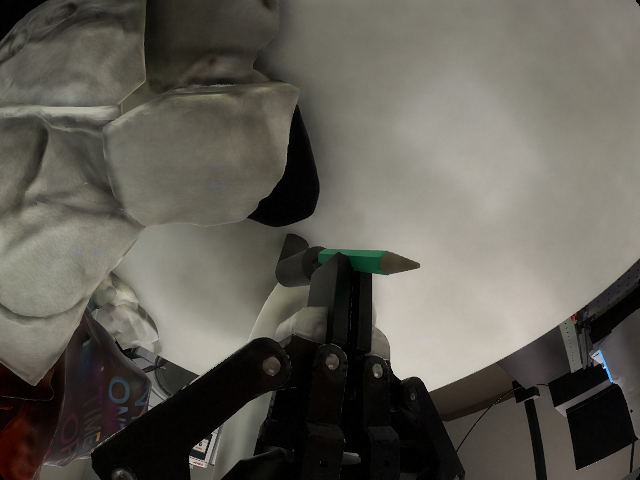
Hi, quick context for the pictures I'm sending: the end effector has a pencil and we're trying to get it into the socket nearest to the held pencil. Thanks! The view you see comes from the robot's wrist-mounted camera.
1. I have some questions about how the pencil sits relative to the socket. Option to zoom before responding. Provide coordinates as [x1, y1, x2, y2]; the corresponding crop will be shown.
[270, 200, 370, 300]
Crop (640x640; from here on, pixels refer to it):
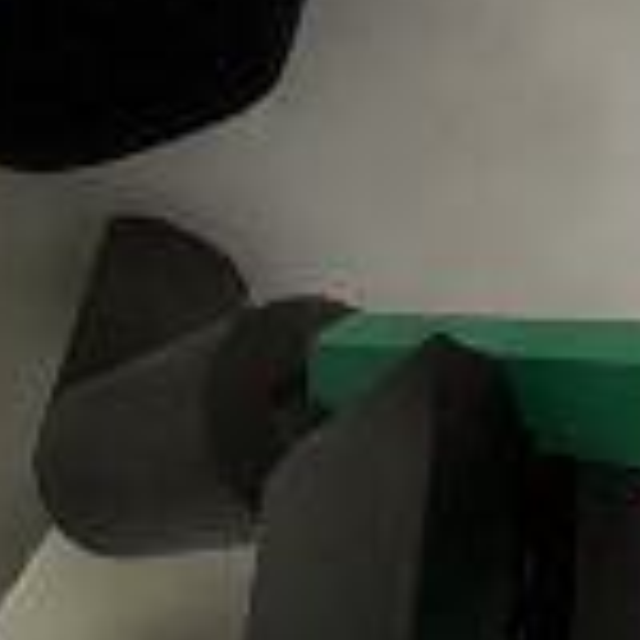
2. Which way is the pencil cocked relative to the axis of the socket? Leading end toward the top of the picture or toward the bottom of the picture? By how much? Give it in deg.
10° up
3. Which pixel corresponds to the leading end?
[350, 367]
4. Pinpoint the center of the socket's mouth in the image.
[317, 415]
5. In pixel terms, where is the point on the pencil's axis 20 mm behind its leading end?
[485, 380]
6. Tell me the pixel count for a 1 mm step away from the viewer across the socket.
11.3
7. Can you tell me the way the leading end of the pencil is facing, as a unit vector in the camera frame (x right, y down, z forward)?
[-0.43, 0.01, 0.90]
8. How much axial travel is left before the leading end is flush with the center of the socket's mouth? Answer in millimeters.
8 mm
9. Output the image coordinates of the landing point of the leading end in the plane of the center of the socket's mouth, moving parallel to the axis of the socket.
[306, 381]
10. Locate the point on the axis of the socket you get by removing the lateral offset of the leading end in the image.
[362, 403]
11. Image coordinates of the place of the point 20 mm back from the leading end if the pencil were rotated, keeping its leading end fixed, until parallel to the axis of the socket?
[481, 325]
